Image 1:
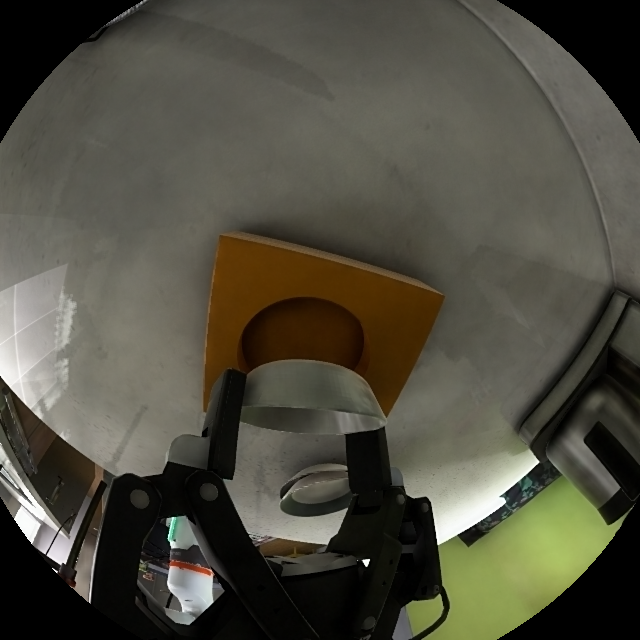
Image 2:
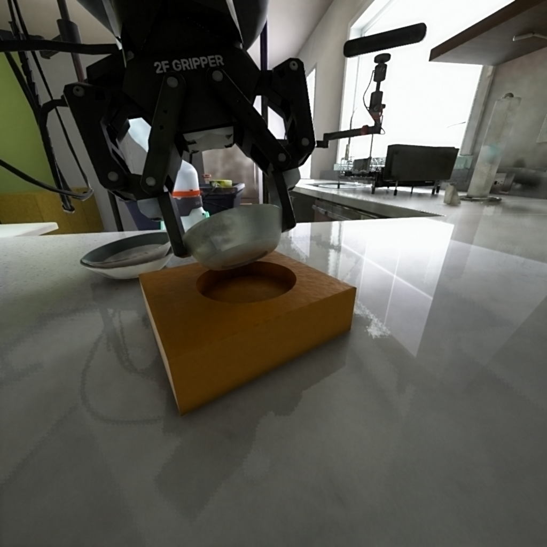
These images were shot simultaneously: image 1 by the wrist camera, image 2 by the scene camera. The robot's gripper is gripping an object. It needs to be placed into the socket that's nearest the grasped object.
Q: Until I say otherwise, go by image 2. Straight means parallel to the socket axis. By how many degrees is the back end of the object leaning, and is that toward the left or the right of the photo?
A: 16°, toward the left.
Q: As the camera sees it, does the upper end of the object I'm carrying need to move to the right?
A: Yes
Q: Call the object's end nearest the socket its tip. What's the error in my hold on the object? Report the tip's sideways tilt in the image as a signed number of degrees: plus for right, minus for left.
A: 16°
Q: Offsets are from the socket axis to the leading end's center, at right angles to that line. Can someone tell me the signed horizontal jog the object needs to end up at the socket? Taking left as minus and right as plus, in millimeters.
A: +0.9 mm
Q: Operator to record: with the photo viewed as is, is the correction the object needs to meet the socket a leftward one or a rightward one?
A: Rightward
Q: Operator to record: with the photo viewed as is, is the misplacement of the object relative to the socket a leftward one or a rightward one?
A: Leftward
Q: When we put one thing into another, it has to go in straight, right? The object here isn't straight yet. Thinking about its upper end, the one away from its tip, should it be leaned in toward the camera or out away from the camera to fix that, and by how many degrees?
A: In toward the camera, 31 degrees.
